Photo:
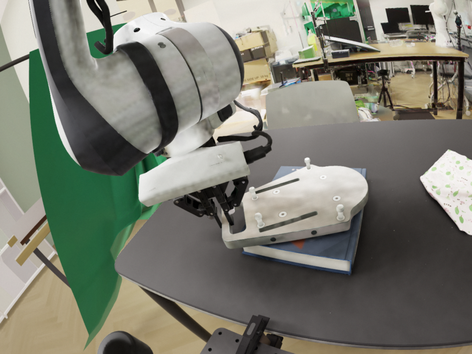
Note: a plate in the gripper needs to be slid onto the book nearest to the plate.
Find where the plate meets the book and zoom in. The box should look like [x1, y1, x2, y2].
[200, 60, 460, 320]
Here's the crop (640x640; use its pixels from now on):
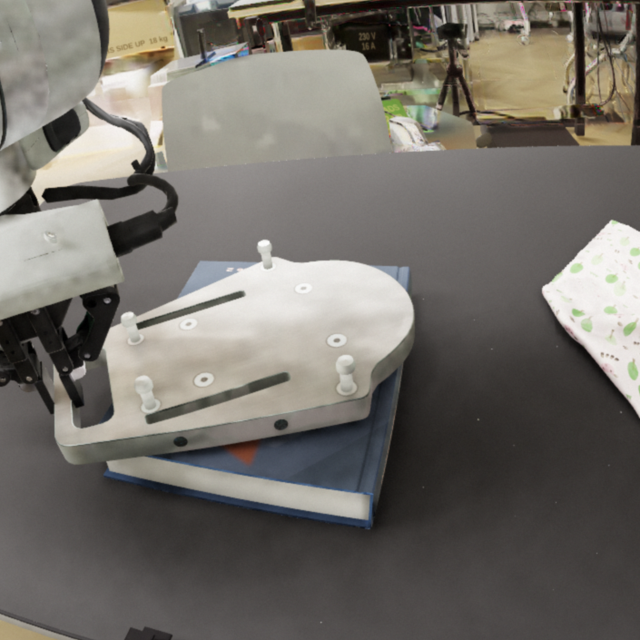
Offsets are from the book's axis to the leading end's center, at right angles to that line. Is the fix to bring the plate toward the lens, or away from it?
Away from the lens, 16.7 mm.
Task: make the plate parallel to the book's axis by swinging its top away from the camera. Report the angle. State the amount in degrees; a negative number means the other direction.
-1
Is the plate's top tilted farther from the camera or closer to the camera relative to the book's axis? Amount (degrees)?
farther, 1°
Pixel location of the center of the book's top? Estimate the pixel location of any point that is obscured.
(254, 347)
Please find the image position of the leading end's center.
(238, 361)
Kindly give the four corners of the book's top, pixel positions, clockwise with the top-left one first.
(199, 260), (385, 264), (338, 488), (85, 442)
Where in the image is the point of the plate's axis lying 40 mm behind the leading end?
(229, 320)
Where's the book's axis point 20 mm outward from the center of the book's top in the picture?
(250, 327)
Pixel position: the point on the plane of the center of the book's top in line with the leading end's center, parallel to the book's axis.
(239, 364)
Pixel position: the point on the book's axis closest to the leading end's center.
(253, 343)
